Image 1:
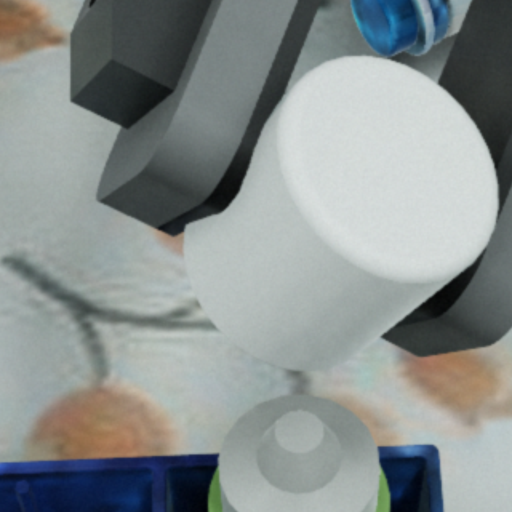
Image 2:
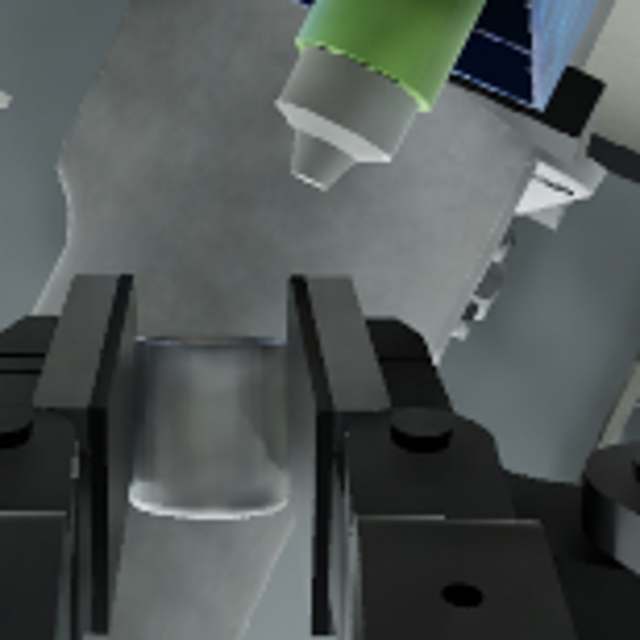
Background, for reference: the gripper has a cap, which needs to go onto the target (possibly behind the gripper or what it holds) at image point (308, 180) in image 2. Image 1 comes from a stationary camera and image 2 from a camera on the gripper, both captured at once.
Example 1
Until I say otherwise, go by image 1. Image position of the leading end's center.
[285, 268]
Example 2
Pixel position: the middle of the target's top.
[299, 431]
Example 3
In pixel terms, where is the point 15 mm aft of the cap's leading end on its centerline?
[375, 182]
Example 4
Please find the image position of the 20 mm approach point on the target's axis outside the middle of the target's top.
[299, 311]
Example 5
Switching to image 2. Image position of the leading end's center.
[210, 339]
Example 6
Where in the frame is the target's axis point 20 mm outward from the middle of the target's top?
[229, 334]
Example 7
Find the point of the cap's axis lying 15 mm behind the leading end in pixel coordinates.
[209, 474]
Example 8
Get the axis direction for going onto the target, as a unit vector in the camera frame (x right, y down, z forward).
[0.46, -0.88, 0.10]
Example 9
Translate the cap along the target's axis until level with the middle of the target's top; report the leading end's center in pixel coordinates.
[296, 171]
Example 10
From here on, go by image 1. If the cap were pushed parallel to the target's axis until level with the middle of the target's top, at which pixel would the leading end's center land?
[287, 401]
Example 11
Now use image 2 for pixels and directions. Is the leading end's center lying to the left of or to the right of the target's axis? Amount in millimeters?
Left, 1.7 mm
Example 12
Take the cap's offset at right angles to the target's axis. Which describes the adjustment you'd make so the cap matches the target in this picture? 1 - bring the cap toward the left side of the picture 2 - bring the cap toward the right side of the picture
2
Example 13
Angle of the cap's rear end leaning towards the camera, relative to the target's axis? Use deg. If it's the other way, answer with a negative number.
-1
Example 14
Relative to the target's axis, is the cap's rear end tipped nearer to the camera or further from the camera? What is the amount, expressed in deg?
Further, 1 degree
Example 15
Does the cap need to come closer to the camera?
No.
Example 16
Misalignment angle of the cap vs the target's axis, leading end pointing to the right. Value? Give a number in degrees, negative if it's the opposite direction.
-27
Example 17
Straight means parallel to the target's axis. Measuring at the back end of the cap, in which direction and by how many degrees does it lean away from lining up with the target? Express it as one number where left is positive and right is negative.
-27°
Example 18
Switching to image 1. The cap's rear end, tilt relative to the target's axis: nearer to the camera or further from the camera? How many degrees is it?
Nearer, 7 degrees
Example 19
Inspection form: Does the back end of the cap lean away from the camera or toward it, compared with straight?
The back end leans 7° toward the camera.
